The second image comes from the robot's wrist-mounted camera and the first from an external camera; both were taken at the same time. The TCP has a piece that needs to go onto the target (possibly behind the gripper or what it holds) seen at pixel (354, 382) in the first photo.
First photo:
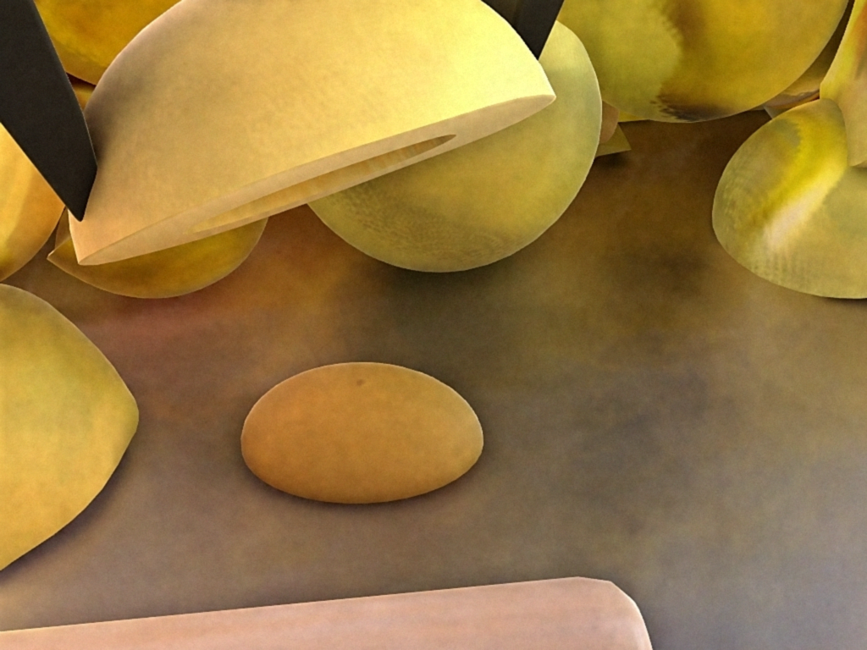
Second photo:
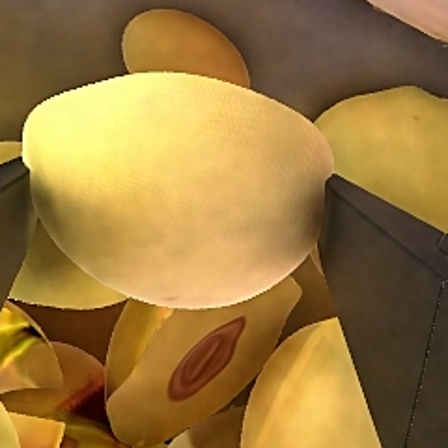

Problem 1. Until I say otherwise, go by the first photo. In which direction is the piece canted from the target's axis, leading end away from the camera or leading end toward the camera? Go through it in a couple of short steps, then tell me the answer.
If it were straight, the piece would be seen about 63° from end-on
It's seen about 95° from end-on
Its tail end leans 95 - 63 = 32° away from the camera, so its leading end points toward the camera
Answer: Toward

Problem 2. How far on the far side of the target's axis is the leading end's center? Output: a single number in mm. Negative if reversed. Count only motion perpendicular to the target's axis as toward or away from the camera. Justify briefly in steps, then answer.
The first photo: leading end at (321, 188), target at (354, 382)
The second photo: leading end at (182, 157), target at (185, 83)
Let g be the gap along the axis, d the offset away from the first photo's camera, and s the offset to the right in the first photo
s ≈ -0.4 mm
In the first photo it looks 28.1 mm out along the axis: 0.77 g + 0.64 d = 28.1
In the second photo it looks 16.0 mm out along the axis: 0.39 g + 0.84 d - 0.37 s = 16.0
Solving: g = 33.9 mm, d = 3.1 mm
Answer: 3.1

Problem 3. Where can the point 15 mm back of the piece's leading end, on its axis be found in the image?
(284, 86)

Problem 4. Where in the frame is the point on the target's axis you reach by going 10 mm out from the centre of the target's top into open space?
(346, 333)

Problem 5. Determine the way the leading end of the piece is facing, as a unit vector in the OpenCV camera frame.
[0.33, 0.94, 0.11]

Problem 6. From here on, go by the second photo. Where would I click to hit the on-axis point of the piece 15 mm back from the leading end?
(180, 225)

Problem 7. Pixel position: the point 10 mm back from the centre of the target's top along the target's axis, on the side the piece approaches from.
(185, 99)

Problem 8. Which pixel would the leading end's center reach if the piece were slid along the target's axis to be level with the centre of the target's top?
(182, 94)

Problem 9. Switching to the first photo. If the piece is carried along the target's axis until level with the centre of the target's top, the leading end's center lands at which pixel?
(349, 370)

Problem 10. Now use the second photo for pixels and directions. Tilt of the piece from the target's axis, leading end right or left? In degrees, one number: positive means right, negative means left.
2

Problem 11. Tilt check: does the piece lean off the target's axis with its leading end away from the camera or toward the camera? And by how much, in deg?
33 degrees toward
